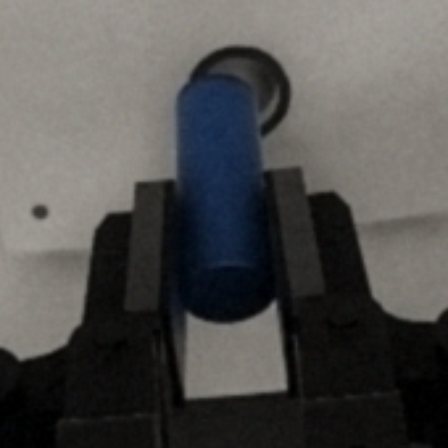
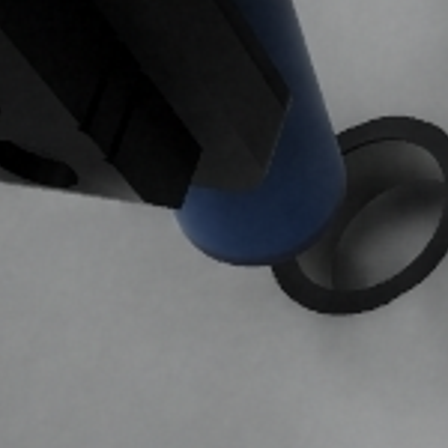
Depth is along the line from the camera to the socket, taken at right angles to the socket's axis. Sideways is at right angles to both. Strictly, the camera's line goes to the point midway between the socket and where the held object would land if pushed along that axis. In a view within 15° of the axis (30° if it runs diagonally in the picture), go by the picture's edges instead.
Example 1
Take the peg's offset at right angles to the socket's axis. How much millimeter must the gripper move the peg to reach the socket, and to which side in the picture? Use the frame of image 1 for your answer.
5 mm to the right
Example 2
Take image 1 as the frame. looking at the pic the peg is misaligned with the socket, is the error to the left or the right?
to the left
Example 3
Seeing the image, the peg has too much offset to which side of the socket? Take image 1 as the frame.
The left
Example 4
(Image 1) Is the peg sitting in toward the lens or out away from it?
in
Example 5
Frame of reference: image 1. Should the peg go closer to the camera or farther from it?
Farther
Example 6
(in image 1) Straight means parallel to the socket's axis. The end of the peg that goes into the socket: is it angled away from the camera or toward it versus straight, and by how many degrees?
Toward the camera, 21.0°
